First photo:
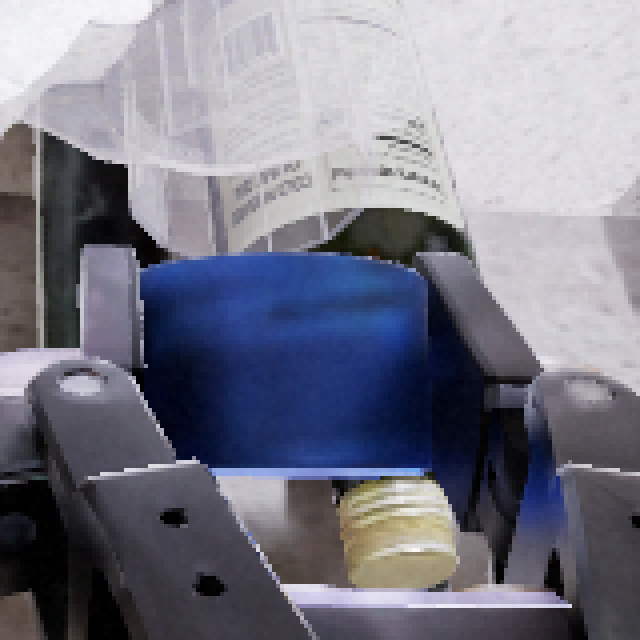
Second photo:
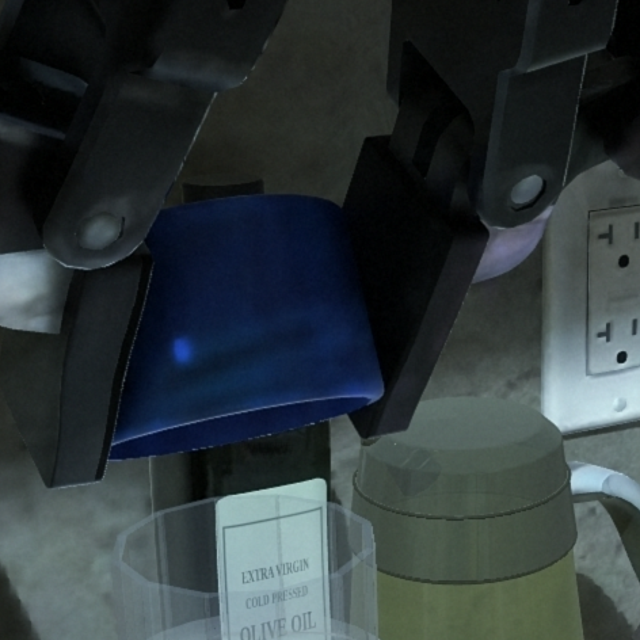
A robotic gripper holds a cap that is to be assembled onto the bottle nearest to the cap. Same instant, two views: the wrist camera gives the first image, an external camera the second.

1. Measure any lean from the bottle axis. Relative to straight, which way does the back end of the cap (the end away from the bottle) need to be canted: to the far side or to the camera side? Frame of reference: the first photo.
Camera side
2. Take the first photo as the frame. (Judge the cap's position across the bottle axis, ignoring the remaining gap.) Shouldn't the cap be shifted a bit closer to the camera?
Yes
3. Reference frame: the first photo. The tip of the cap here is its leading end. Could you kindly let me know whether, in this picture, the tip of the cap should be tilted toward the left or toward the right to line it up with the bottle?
The tip should be tilted toward the left.
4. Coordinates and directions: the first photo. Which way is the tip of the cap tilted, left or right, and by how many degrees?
Right, 7.8 degrees
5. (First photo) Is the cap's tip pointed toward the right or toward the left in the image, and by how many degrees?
Toward the right, 7.8°
